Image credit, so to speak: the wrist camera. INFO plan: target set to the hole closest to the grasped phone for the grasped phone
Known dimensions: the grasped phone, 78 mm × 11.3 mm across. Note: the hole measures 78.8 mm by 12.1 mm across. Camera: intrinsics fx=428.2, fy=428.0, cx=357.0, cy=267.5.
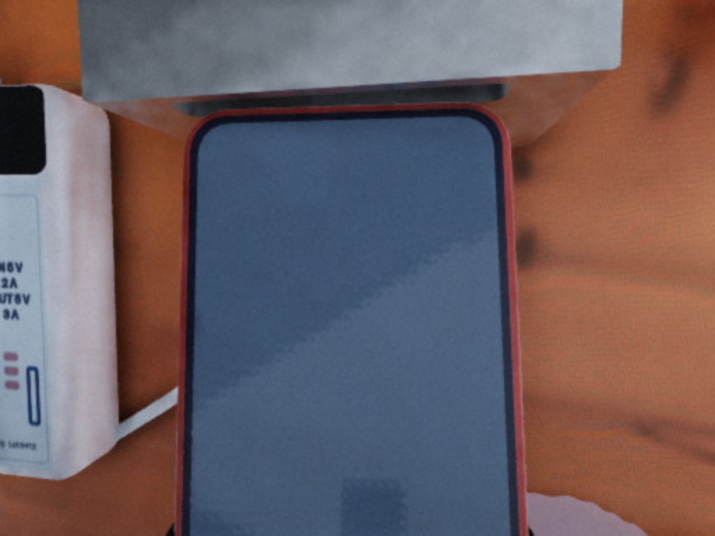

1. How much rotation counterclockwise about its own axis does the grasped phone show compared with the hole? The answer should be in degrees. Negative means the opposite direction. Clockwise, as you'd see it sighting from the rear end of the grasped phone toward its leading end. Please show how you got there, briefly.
Across its leading end, its midline runs from (212, 115) to (480, 107)
Matched to the hole, that would run from (219, 122) to (483, 100)
So it's rolled about 7° clockwise
Final answer: -7
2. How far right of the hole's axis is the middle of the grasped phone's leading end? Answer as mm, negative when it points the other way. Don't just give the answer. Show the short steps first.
Leading end at (345, 111), hole at (333, 102)
Gap along the axis ≈ 0.9 mm
Pushed straight in, it lands at (345, 108)
Its miss has a component of 11.4 px right
Scale that way ≈ 4.14 px/mm
Offset = 11.4 / 4.14 = 2.8 mm
Final answer: 2.8
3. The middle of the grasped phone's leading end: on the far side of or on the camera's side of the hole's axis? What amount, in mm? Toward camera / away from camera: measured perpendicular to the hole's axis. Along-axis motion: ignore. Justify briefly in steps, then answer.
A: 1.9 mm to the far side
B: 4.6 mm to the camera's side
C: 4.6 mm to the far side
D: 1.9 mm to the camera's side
Leading end at (345, 111), hole at (333, 102)
Gap along the axis ≈ 0.9 mm
Pushed straight in, it lands at (345, 108)
Its miss has a component of 5.8 px away from the camera
Scale that way ≈ 1.27 px/mm
Offset = 5.8 / 1.27 = 4.6 mm
Final answer: C
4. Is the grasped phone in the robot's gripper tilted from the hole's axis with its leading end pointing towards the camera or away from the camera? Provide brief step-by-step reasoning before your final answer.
If it were straight, the grasped phone would be seen about 74° from end-on
It's seen about 65° from end-on
Its rear end leans 74 - 65 = 9° towards the camera, so its leading end points away from the camera
Final answer: away
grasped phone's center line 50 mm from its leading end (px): (347, 314)
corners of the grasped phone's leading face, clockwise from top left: (204, 106), (486, 97), (475, 116), (220, 124)
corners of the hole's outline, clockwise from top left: (165, 103), (512, 82), (502, 100), (192, 117)
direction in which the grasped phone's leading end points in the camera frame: [-0.01, -1.00, 0.09]
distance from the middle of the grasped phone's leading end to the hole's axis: 5.3 mm
